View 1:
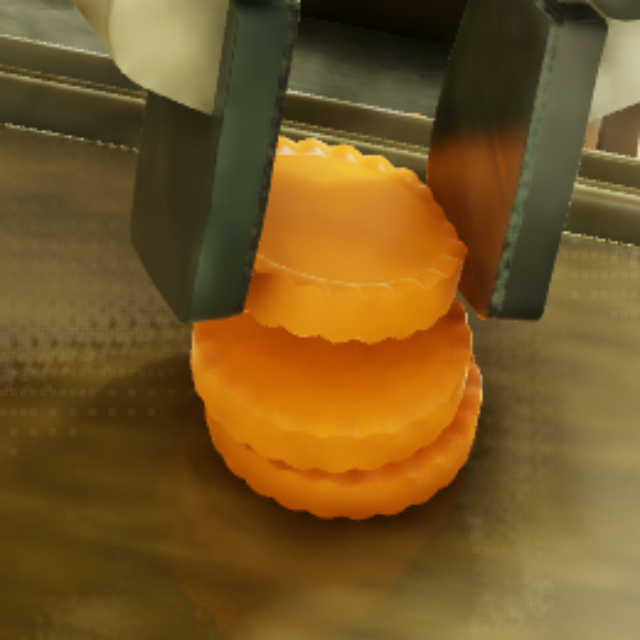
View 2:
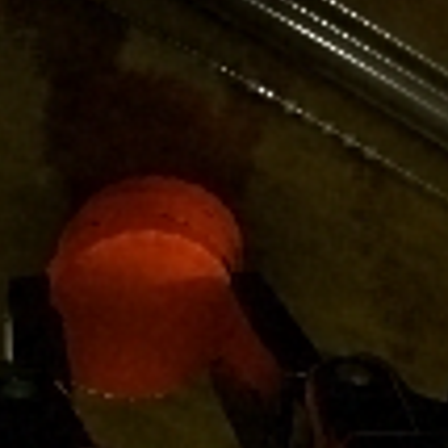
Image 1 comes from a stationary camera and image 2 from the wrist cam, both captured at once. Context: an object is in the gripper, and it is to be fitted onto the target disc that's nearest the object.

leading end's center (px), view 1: x=317, y=263
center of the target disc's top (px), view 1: x=334, y=328
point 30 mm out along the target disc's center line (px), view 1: x=361, y=143
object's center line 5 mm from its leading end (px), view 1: x=327, y=226
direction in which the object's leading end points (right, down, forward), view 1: [-0.27, 0.81, 0.53]
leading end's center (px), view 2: x=133, y=298
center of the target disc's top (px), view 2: x=143, y=287
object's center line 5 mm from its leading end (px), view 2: x=138, y=314
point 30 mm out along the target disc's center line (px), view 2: x=134, y=414
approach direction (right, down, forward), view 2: [0.13, -0.60, 0.79]
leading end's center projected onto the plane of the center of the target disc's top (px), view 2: x=136, y=270
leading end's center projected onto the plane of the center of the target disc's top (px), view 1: x=312, y=306
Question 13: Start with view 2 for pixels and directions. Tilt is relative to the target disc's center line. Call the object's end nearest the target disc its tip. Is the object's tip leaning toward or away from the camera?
It's leaning away from the camera.
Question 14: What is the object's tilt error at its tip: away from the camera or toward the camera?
The tip is off by 11° away from the camera.
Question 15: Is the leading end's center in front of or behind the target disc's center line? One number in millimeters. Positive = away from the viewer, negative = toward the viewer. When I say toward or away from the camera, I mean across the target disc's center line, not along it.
-4
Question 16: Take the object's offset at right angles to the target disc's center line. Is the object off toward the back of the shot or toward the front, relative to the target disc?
Toward the front
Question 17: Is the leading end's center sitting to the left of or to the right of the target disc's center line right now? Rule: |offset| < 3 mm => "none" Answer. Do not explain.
none
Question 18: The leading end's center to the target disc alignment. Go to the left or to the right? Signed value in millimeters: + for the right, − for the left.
2
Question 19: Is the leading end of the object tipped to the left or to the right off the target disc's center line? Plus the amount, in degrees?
11° left
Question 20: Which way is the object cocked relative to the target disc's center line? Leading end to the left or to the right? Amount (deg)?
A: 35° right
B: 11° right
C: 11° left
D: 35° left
C
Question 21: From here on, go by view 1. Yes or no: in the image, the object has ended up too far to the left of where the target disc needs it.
Yes
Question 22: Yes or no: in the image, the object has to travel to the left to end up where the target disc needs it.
No
